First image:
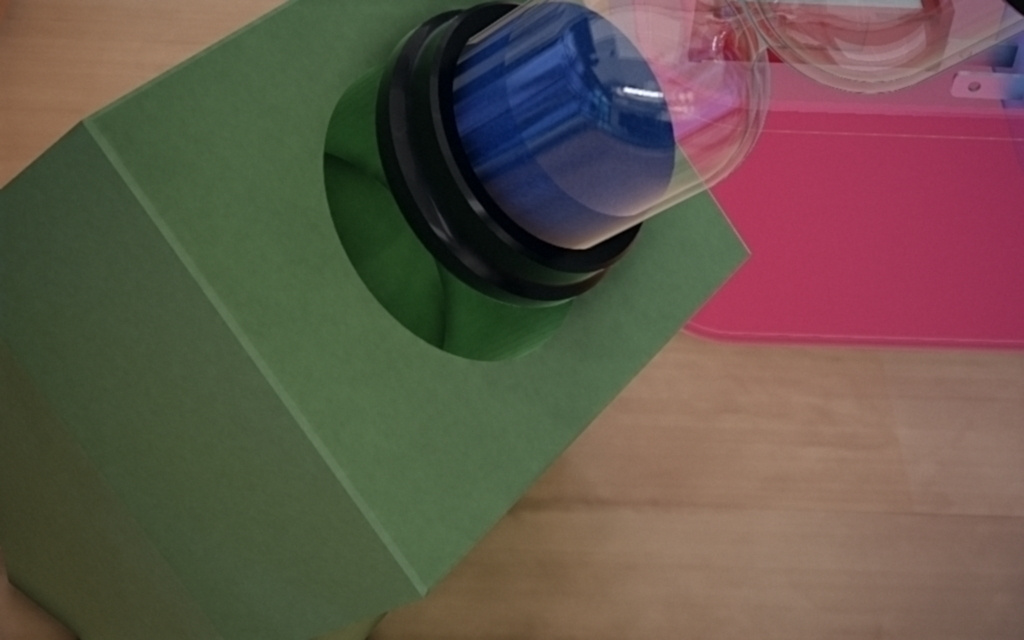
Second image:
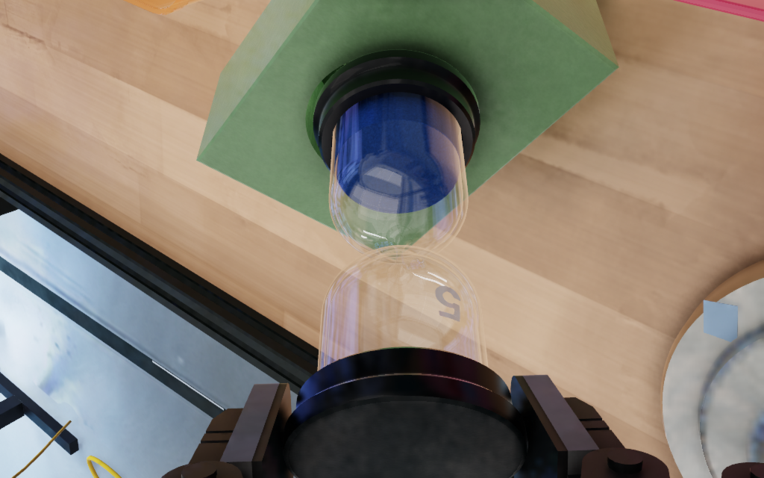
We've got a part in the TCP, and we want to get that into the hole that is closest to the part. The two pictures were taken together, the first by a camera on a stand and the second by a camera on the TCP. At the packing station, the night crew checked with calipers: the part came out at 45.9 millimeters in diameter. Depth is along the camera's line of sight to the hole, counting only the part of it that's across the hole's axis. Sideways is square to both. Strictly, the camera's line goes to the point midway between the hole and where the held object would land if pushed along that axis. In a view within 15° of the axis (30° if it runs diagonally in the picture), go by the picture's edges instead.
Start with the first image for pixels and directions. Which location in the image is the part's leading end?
[496, 163]
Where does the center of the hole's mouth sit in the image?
[458, 207]
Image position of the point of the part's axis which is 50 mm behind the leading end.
[745, 19]
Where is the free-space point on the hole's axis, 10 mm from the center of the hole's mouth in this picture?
[501, 181]
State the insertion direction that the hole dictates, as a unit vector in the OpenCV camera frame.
[-0.64, 0.32, 0.70]
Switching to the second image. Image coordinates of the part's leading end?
[396, 118]
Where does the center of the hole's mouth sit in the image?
[388, 125]
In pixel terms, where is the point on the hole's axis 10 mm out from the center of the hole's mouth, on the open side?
[387, 148]
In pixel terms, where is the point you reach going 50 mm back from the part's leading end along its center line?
[399, 253]
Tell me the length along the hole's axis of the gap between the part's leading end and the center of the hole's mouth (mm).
5 mm
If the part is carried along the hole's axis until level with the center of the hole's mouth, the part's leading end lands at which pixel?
[396, 107]
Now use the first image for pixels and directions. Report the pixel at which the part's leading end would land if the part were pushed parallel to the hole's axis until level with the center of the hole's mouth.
[474, 176]
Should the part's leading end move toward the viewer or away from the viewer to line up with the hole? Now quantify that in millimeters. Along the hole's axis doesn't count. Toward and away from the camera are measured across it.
Toward, 6 mm
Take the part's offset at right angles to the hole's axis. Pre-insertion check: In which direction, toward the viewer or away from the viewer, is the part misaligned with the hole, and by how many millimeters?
Away from the viewer, 6 mm
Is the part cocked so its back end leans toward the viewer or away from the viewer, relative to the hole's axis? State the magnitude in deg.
0°
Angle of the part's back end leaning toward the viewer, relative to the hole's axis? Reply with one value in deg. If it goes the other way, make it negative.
0
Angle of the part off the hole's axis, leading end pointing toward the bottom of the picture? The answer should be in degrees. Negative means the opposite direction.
-1
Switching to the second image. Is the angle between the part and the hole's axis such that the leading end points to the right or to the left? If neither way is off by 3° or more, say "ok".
ok
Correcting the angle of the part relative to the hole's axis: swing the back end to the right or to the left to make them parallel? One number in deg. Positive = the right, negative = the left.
-1
